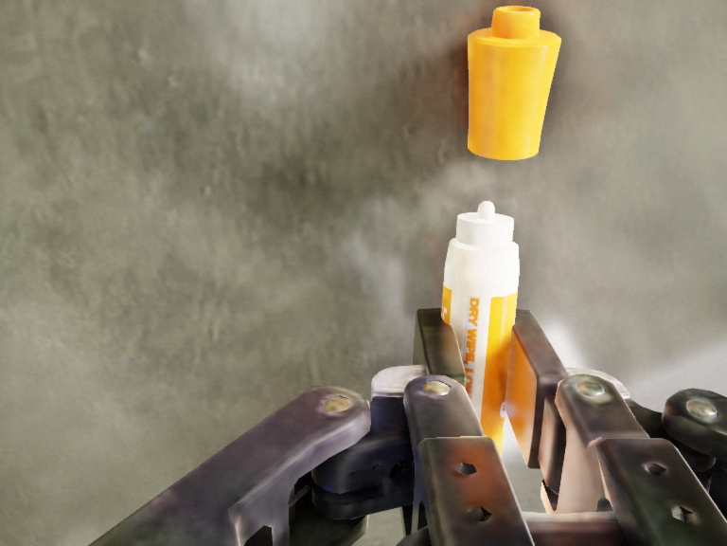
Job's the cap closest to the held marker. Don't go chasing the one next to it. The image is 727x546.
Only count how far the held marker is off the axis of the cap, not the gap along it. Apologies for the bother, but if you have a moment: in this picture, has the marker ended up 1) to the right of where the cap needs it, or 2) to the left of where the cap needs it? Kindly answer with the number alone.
2
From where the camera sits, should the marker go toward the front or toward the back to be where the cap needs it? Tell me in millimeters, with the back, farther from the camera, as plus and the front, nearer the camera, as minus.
+3 mm
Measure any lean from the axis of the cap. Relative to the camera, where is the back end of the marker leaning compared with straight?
Toward the camera
